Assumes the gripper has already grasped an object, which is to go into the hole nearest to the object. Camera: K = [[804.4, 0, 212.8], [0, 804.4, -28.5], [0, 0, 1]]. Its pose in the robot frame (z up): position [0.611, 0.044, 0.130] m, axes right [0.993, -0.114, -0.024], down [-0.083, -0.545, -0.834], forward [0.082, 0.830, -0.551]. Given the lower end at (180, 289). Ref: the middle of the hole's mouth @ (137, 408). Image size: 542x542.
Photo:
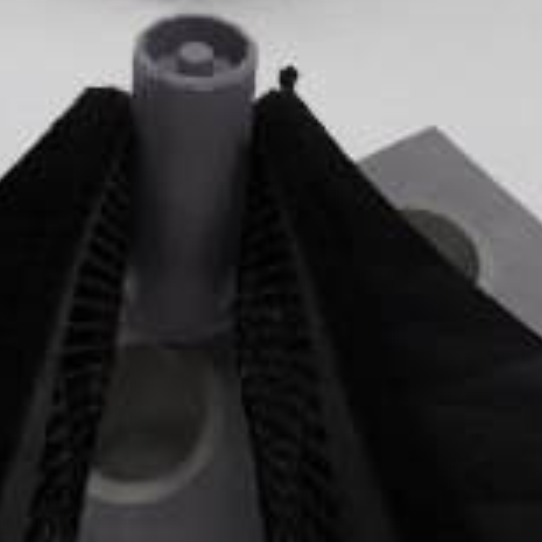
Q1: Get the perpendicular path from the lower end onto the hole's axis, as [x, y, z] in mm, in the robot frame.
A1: [-6.2, -8.7, 0.0]
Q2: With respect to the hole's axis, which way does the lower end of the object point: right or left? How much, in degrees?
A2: 5.5° left
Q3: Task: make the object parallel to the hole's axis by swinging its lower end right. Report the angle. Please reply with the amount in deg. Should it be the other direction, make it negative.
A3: +5.5
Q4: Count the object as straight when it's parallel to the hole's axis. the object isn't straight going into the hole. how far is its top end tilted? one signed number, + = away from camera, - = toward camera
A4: +2.5°
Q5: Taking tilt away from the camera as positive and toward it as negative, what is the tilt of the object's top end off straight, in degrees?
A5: +2.5°
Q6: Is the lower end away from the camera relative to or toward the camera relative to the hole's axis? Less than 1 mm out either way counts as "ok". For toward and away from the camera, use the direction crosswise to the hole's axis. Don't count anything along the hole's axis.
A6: Away
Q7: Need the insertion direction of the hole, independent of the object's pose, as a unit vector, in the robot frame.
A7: [0.00, 0.00, -1.00]
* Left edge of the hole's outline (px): (67, 419)
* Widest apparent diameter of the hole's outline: 147 px
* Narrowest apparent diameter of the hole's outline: 134 px
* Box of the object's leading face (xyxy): [118, 240, 241, 344]
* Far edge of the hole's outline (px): (132, 343)
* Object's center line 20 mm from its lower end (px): (188, 167)
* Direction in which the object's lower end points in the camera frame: [-0.06, 0.86, 0.50]
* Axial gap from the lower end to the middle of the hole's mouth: 9 mm
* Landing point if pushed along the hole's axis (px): (183, 334)
